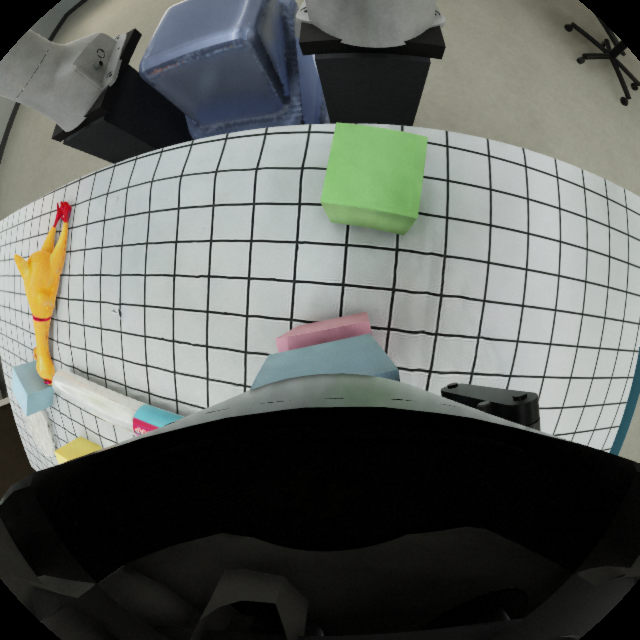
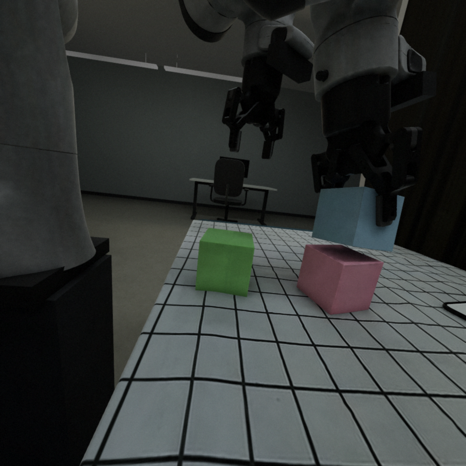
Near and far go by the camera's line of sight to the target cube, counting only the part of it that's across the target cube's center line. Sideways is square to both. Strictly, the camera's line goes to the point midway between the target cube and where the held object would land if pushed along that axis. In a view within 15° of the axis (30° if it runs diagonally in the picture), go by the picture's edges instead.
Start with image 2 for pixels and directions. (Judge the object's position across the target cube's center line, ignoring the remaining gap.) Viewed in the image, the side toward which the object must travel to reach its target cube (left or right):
Left
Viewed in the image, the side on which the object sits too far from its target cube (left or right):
Right
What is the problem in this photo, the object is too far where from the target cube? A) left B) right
B
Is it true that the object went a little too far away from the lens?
Yes
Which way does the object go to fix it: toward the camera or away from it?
Toward the camera, 4.8 mm.
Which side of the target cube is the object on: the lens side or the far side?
the far side
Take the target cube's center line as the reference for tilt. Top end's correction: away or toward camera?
toward
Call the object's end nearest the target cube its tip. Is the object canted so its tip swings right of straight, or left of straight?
Right
